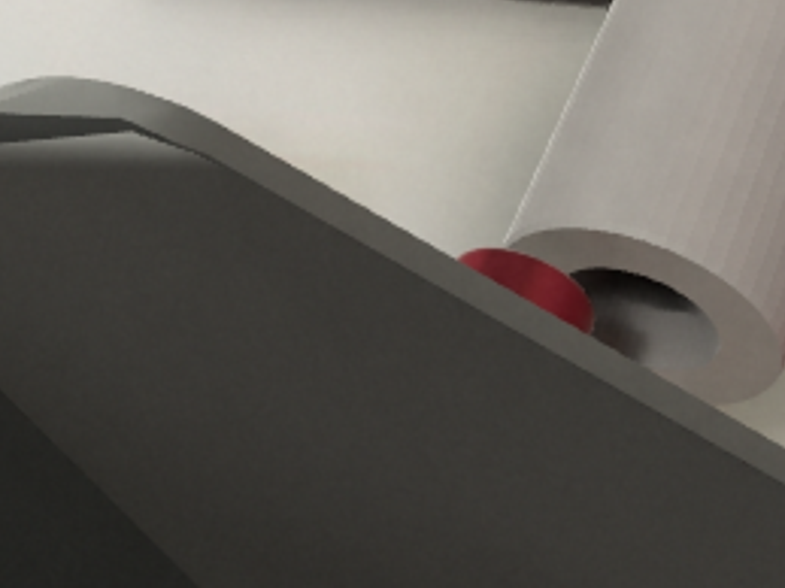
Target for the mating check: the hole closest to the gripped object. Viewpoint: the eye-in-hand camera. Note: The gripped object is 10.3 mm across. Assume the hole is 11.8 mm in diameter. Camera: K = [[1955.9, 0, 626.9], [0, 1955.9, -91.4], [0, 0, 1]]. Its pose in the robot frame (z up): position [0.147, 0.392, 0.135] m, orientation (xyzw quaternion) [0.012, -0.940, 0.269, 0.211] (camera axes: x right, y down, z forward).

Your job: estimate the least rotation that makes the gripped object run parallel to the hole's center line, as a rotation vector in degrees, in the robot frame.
[1, 0, -1]
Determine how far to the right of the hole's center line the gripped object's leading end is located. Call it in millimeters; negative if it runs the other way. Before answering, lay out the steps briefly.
Leading end at (530, 275), hole at (636, 320)
Gap along the axis ≈ 2.1 mm
Pushed straight in, it lands at (542, 248)
Its miss has a component of 114.8 px left
Scale that way ≈ 15.13 px/mm
Offset = 114.8 / 15.13 = 7.6 mm
So: -7.6
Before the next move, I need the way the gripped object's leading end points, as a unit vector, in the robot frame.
[-0.44, -0.90, 0.01]
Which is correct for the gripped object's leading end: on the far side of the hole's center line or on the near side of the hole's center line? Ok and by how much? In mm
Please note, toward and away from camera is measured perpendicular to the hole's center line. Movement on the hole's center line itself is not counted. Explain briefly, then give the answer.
Leading end at (530, 275), hole at (636, 320)
Gap along the axis ≈ 2.1 mm
Pushed straight in, it lands at (542, 248)
Its miss has a component of 29.6 px to the near side
Scale that way ≈ 7.39 px/mm
Offset = 29.6 / 7.39 = 4.0 mm
So: Near side, 4.0 mm
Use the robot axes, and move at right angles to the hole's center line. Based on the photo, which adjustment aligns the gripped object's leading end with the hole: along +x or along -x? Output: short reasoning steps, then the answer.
Move right ≈ 7.6 mm, along [-0.87, 0.44, 0.22]
Move to the far side ≈ 4.0 mm, along [-0.20, 0.10, -0.97]
x: 7.6 × -0.87 + 4.0 × -0.2 = -7.4 mm
So: -x
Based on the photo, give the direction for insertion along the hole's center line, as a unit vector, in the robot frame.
[-0.45, -0.89, 0.00]
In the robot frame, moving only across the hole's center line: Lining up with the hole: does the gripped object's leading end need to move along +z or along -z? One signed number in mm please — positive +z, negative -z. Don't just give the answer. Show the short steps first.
Move right ≈ 7.6 mm, along [-0.87, 0.44, 0.22]
Move to the far side ≈ 4.0 mm, along [-0.20, 0.10, -0.97]
z: 7.6 × 0.22 + 4.0 × -0.97 = -2.2 mm
So: -2.2
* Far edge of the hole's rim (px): (619, 358)
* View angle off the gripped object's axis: 62 degrees
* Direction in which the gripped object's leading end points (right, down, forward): [0.32, -0.71, 0.62]
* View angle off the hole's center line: 62 degrees
